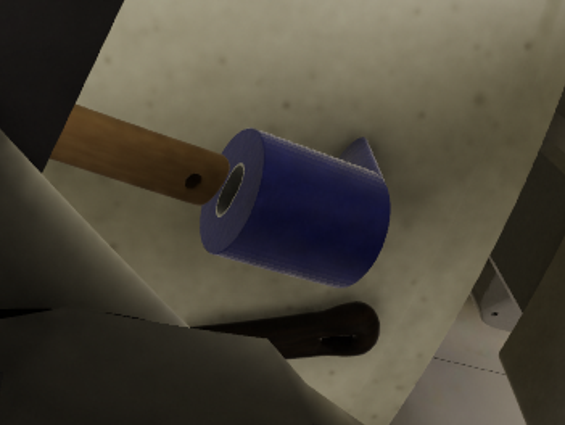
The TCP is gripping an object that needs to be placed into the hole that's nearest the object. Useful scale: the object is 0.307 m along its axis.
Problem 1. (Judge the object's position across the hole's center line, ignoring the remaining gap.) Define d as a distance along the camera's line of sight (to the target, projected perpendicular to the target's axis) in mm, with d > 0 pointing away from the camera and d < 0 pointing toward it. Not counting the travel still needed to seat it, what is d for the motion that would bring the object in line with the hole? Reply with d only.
18.6

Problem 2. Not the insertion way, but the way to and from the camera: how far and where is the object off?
18.6 mm too close to the camera

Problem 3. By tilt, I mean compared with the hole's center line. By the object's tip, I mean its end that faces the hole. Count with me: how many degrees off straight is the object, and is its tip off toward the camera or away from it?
19.4 degrees, away from the camera.

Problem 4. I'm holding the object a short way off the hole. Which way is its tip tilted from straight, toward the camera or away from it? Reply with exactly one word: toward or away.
away

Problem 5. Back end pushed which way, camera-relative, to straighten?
Away from the camera.
